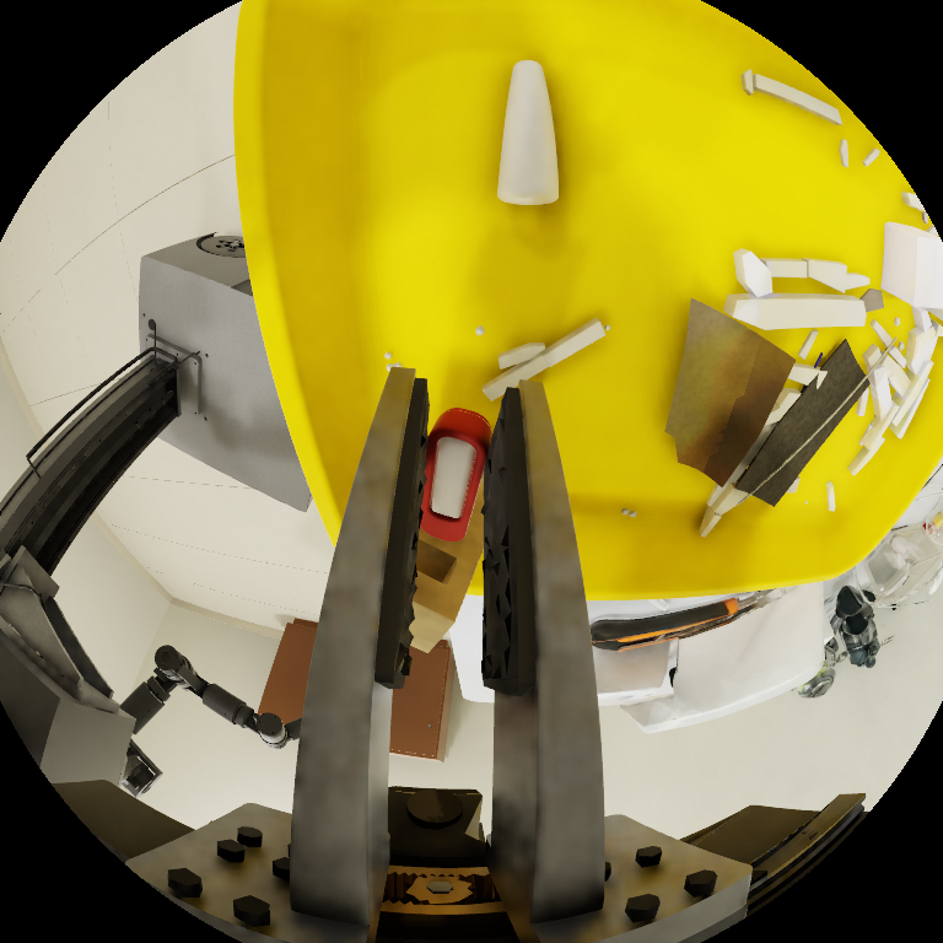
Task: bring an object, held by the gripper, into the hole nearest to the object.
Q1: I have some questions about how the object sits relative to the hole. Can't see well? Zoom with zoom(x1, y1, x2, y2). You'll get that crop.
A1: zoom(350, 410, 560, 620)
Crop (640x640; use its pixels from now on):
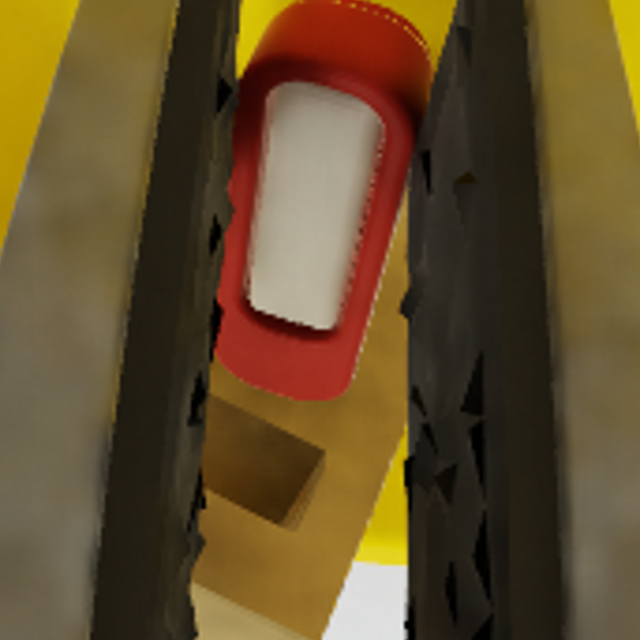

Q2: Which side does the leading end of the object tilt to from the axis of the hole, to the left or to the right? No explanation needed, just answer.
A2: right

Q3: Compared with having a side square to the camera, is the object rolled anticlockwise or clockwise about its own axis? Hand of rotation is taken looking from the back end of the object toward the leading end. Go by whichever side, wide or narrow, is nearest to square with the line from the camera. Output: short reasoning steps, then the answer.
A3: Across its leading end, its midline runs from (237, 347) to (337, 377)
Square to the camera, that would run from (235, 353) to (338, 372)
So it's rolled about 8° clockwise
So: clockwise

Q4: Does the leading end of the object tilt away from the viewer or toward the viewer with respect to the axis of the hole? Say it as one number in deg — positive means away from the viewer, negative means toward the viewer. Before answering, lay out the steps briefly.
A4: Leading end at (286, 362)
30 mm back along its center line: (330, 125)
If it were straight, that would be at (410, 113)
The difference has a component of 38.7 px toward the viewer
At about 8.84 px/mm, that's 38.7 / 8.84 = 4.4 mm
Its back end leans asin(4.4 / 30) = 8° that way, so its leading end points away from the viewer
So: 8

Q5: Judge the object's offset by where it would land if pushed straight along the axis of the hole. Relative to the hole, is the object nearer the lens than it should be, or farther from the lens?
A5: Farther

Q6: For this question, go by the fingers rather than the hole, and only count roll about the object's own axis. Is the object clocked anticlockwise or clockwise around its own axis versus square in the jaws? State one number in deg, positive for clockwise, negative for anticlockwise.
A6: 14

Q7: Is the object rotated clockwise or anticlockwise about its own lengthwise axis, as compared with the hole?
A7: anticlockwise

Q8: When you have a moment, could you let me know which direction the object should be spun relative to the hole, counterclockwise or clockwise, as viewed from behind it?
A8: Clockwise
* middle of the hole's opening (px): (244, 458)
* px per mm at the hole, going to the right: 10.4
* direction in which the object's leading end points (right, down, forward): [-0.16, 0.65, 0.74]
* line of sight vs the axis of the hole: 34°
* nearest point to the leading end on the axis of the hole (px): (283, 380)
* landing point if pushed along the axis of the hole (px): (247, 441)
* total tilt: 12°
